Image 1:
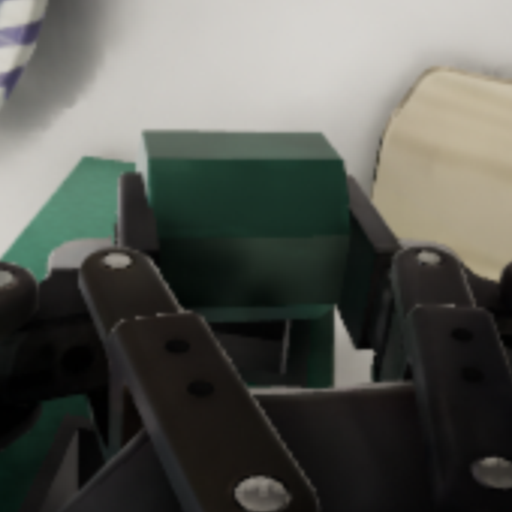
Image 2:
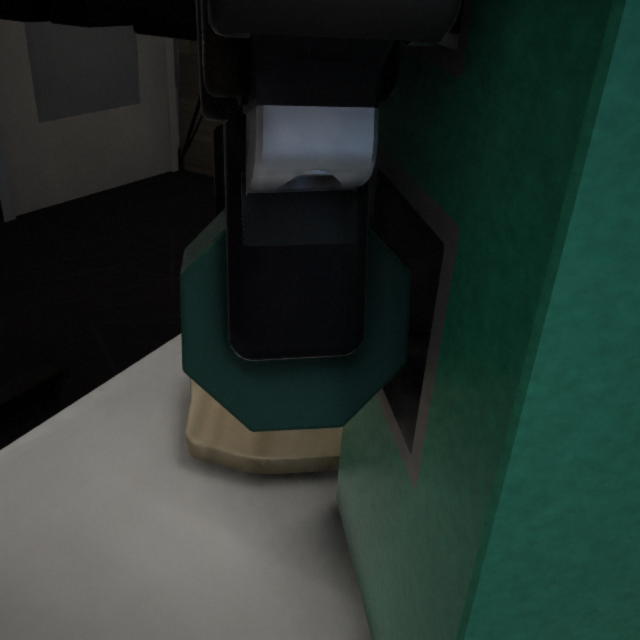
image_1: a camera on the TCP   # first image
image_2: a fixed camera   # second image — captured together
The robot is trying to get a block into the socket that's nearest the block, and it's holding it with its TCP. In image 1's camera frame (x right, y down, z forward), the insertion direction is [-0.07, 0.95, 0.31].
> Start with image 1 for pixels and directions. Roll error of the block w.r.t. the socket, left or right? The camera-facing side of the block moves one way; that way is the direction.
right
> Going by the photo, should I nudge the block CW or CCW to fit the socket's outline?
Nudge it 17° CW.
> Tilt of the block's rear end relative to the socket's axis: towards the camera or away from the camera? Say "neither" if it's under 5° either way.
neither
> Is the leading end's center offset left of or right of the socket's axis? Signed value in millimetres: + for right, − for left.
6
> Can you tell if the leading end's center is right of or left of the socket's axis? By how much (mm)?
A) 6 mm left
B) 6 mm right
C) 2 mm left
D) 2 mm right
B
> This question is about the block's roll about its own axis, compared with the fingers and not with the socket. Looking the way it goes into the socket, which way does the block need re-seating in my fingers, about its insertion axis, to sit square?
Clockwise
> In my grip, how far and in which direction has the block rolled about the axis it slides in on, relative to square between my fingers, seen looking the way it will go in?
2° counterclockwise
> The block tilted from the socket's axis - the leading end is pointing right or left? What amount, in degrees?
1° right
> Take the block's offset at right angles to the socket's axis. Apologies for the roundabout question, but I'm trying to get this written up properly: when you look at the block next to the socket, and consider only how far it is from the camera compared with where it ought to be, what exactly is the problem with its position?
It's too far from the camera
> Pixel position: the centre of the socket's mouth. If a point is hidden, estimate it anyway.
(197, 308)
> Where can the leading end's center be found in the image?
(225, 302)
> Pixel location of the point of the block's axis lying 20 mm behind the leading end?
(233, 223)
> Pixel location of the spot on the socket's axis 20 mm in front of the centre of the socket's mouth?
(205, 229)
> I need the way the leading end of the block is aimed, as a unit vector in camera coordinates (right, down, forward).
[-0.05, 0.95, 0.32]
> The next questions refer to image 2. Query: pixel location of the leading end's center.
(378, 298)
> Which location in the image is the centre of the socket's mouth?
(393, 301)
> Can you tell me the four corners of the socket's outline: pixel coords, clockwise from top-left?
(378, 166), (444, 244), (411, 455), (360, 337)
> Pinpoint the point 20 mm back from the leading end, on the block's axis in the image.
(279, 300)
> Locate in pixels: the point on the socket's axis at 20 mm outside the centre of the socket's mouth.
(289, 303)
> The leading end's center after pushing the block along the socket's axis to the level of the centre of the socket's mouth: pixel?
(384, 298)
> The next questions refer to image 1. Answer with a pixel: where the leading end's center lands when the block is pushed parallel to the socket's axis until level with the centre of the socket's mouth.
(225, 306)
